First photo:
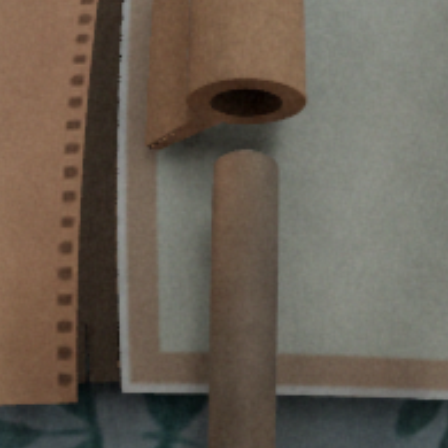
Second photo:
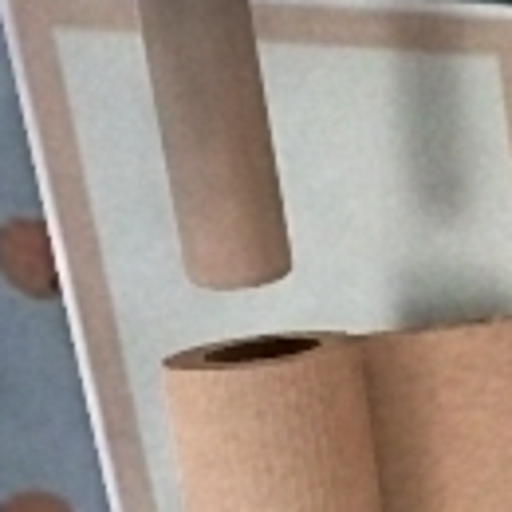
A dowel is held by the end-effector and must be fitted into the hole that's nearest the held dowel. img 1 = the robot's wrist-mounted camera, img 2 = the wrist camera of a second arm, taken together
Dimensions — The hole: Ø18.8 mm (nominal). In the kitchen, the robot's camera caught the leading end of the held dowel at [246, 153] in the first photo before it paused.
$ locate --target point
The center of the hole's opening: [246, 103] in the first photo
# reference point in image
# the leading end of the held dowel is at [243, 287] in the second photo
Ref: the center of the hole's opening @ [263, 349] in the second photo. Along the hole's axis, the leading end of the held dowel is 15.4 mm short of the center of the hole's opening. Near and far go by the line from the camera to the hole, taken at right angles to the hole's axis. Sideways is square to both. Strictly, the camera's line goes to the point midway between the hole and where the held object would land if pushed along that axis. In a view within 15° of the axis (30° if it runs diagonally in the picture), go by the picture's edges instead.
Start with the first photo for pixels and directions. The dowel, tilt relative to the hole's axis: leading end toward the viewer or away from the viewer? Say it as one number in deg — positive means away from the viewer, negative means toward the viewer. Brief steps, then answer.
If it were straight, the dowel would be seen about 71° from end-on
It's seen about 69° from end-on
Its back end leans 71 - 69 = 2° toward the viewer, so its leading end points away from the viewer
Answer: 2
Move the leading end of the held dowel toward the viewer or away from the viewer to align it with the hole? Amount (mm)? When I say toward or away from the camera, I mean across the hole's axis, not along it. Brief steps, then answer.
The first photo: leading end at [246, 153], hole at [246, 103]
The second photo: leading end at [243, 287], hole at [263, 349]
Let g be the gap along the axis, d the offset away from the first photo's camera, and s the offset to the right in the first photo
s ≈ 0.2 mm
In the first photo it looks 13.2 mm out along the axis: 0.91 g + 0.4 d = 13.2
In the second photo it looks -1.6 mm across the axis (right is positive): 0.75 d - 0.66 s = -1.6
Solving: g = 15.4 mm, d = -2.0 mm
Answer: Away, 2.0 mm
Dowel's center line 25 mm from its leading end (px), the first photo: [244, 247]
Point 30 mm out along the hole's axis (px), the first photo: [245, 210]
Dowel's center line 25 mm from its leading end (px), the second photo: [224, 180]
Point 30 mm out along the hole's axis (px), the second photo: [244, 223]
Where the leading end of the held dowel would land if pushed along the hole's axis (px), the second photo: [253, 352]
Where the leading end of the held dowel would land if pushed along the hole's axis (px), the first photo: [246, 100]
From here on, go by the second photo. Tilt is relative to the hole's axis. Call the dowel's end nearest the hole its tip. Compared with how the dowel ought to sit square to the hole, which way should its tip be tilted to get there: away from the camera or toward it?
Toward it
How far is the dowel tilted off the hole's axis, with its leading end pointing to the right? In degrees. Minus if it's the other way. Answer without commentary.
1
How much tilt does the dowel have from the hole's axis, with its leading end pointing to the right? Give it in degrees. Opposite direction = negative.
1
